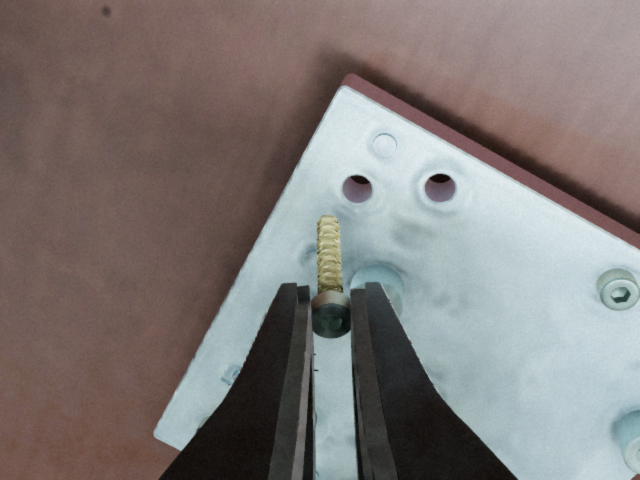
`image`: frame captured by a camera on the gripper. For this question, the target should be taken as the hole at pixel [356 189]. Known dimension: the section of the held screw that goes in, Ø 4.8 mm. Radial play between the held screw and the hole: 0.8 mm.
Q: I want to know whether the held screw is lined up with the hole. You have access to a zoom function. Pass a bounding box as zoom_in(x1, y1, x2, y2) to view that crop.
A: zoom_in(240, 150, 430, 340)
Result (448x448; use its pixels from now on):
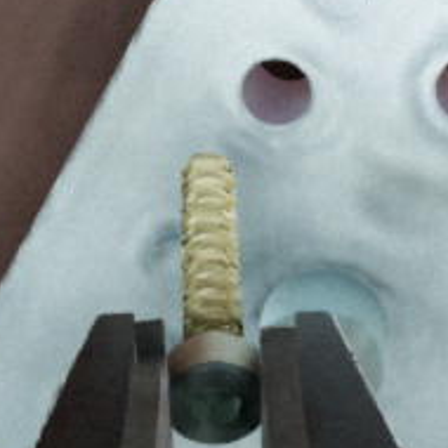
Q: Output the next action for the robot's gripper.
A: Swing the held screw's back end 11 deg left and 5 deg towards the camera, pivoting on its leading end. Shift the held screw 4 mm right and 8 mm towards the camera. Then guide it straight in.
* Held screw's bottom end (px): (207, 167)
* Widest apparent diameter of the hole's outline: 71 px
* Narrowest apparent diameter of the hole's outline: 65 px
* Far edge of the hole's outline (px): (265, 125)
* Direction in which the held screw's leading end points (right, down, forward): [-0.01, -0.55, 0.84]
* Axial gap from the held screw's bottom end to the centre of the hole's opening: 4 mm
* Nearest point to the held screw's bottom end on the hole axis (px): (271, 108)
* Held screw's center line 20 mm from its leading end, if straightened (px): (172, 266)
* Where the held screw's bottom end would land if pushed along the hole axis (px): (212, 152)
